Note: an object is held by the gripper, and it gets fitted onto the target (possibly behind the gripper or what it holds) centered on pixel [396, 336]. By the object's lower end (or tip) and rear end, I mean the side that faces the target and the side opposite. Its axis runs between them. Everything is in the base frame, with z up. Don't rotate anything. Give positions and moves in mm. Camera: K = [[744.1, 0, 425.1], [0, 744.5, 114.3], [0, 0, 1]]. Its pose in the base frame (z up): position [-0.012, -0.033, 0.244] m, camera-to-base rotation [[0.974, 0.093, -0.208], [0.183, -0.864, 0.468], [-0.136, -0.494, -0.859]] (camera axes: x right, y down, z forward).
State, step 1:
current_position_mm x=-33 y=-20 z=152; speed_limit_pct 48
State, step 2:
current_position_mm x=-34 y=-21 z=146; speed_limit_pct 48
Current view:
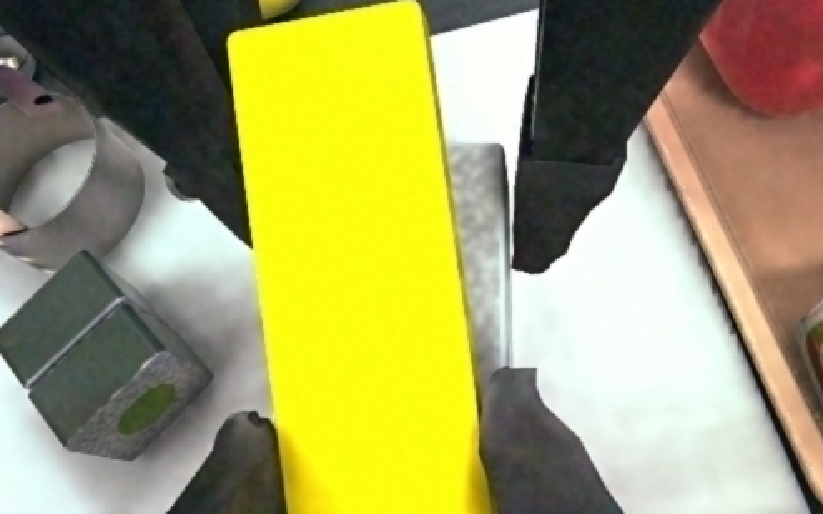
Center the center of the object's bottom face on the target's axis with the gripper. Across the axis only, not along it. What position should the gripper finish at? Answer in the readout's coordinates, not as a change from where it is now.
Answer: x=-35 y=-21 z=146
